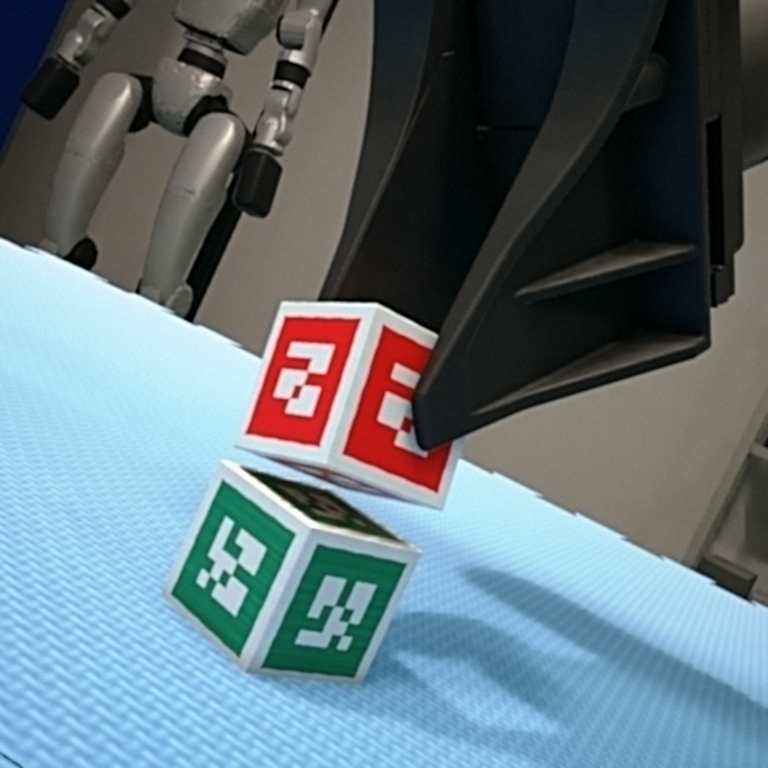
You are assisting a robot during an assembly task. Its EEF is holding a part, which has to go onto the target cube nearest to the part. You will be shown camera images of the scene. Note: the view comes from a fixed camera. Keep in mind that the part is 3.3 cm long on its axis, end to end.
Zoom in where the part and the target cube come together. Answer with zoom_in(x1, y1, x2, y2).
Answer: zoom_in(0, 280, 400, 680)
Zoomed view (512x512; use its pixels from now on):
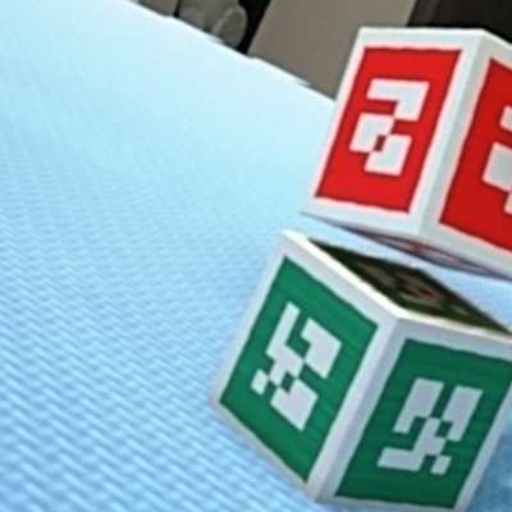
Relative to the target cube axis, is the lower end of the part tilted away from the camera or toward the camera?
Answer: Toward
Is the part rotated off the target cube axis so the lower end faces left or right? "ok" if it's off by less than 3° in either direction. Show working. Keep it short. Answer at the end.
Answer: Lower end at (431,254)
30 mm back along its center line: (486,81)
If it were straight, that would be at (508,86)
The difference has a component of 22.0 px left
At about 6.15 px/mm, that's 22.0 / 6.15 = 3.6 mm
Its top leans asin(3.6 / 30) = 7° that way, so its lower end points right
Answer: Right
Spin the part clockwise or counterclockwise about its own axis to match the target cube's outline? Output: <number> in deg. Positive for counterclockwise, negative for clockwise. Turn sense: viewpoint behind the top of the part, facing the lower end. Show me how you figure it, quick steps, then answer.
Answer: Across its lower end, its midline runs from (352,224) to (503,282)
Matched to the target cube, that would run from (361,226) to (494,280)
So it's rolled about 7° clockwise
Answer: 7
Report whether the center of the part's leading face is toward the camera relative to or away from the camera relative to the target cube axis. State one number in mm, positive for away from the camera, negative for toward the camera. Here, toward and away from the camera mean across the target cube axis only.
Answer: 0.5
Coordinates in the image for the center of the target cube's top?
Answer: (412,288)
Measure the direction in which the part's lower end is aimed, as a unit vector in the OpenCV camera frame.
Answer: [-0.30, 0.94, -0.17]
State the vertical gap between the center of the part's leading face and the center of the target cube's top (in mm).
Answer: 6.2
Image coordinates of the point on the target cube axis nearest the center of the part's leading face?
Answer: (428,254)
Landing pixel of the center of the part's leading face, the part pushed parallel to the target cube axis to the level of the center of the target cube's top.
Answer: (415,289)
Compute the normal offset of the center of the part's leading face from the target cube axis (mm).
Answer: 0.7
